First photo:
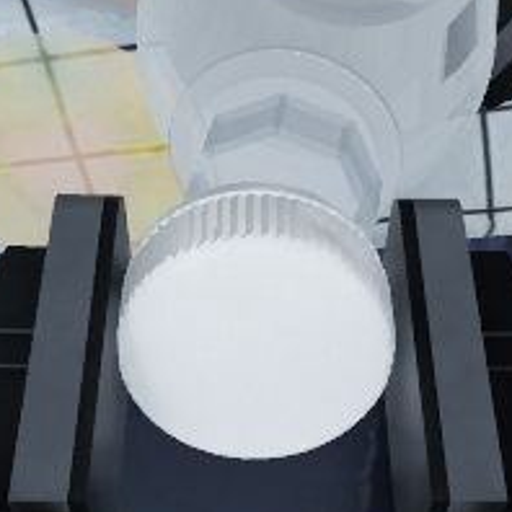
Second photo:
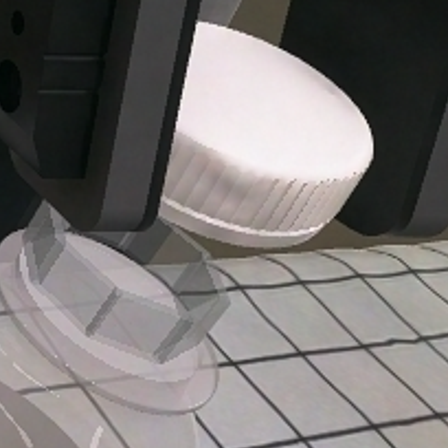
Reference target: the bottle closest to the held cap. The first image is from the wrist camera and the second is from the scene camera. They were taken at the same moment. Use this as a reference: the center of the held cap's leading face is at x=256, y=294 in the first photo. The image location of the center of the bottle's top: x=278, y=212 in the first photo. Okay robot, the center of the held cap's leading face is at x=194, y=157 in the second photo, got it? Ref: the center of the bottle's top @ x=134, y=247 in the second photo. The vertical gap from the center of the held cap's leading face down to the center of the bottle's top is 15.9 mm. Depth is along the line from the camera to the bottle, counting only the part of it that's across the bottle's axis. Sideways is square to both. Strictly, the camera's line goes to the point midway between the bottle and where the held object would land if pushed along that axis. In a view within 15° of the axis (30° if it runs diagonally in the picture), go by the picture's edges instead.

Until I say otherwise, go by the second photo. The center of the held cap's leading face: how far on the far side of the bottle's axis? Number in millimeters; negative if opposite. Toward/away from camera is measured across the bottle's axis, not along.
0.6
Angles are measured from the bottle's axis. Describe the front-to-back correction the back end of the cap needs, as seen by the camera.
Leaning away from the camera
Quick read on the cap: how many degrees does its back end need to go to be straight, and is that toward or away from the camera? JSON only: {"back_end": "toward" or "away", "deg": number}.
{"back_end": "away", "deg": 9}
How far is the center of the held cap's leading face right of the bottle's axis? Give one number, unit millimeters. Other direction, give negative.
-0.3
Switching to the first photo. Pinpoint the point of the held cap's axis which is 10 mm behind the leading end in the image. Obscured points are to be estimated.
x=256, y=347
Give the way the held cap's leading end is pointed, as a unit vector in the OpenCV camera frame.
[-0.03, -0.56, 0.83]
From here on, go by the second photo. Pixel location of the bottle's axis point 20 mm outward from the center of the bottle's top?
x=212, y=135
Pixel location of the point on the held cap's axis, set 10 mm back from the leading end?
x=228, y=98
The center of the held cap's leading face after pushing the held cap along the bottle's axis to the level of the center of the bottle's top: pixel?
x=134, y=243
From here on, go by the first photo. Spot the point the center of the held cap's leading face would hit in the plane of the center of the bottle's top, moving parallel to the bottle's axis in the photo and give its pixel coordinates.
x=276, y=216
